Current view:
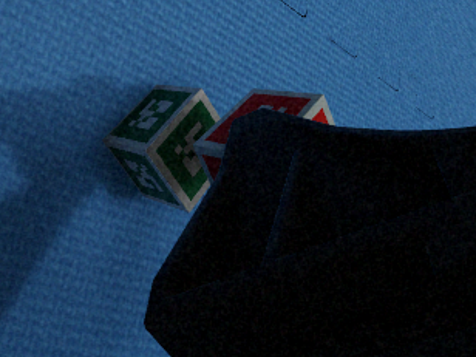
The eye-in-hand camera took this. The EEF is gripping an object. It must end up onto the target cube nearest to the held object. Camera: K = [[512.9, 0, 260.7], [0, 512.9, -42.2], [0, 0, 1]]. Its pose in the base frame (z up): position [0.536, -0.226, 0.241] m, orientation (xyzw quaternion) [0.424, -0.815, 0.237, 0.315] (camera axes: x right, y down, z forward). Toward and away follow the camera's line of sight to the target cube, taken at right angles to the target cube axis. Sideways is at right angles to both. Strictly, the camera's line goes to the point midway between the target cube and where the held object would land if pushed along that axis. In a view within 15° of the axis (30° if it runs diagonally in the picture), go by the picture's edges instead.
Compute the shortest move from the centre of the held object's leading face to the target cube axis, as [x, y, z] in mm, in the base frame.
[-1.3, 1.2, 0.0]

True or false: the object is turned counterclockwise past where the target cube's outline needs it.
False

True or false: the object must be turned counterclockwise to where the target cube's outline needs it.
True

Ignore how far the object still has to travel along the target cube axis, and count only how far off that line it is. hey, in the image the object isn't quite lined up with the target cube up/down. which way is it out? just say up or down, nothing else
up

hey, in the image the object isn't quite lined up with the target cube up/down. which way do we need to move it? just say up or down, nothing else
down

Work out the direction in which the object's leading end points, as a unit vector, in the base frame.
[0.01, 0.00, -1.00]

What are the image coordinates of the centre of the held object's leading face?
(241, 153)

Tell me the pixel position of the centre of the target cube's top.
(195, 148)

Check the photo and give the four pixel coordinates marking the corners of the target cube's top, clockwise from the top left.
(201, 87), (239, 147), (189, 214), (144, 150)

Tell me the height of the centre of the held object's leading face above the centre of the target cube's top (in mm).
25.4 mm

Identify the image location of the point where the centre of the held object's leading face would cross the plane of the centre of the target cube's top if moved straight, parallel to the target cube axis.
(196, 144)
